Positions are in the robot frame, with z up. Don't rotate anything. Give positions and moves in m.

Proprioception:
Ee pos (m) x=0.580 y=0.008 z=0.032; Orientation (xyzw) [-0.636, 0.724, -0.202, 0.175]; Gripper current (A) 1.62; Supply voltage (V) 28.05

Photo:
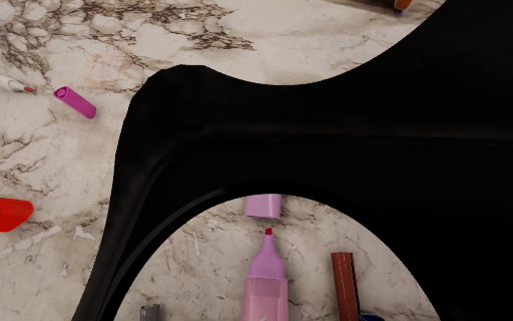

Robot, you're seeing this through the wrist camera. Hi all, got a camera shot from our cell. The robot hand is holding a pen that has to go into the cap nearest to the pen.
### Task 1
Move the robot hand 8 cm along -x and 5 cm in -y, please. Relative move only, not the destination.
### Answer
x=-0.080 y=-0.050 z=0.000
